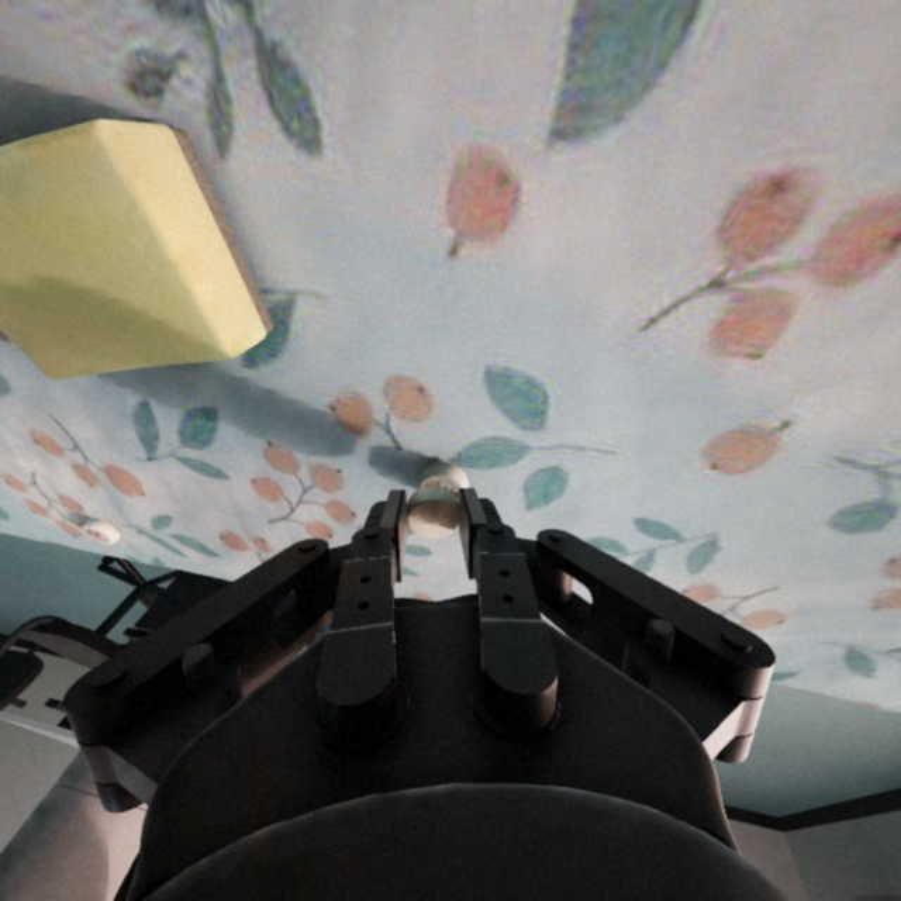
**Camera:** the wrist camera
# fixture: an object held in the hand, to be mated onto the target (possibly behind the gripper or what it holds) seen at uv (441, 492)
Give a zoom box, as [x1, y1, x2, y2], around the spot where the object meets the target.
[350, 430, 500, 580]
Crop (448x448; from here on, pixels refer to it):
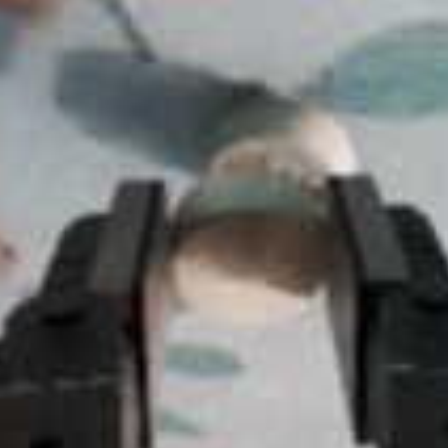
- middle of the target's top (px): (272, 188)
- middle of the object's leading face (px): (247, 226)
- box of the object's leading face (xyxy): [169, 164, 323, 283]
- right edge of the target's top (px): (342, 209)
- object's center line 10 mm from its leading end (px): (248, 270)
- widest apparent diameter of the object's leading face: 155 px
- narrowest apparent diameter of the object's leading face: 118 px
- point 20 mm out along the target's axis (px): (243, 283)
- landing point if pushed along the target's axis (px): (261, 180)
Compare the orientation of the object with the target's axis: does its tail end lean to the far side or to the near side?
near side
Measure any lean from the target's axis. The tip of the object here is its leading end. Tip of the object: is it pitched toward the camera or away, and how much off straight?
Away, 11°
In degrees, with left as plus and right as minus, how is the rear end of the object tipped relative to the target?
-12°
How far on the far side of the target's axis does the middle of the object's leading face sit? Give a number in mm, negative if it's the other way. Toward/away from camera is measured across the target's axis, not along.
-1.3
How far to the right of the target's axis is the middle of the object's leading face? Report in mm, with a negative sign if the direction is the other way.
-2.1
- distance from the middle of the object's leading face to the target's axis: 2.4 mm
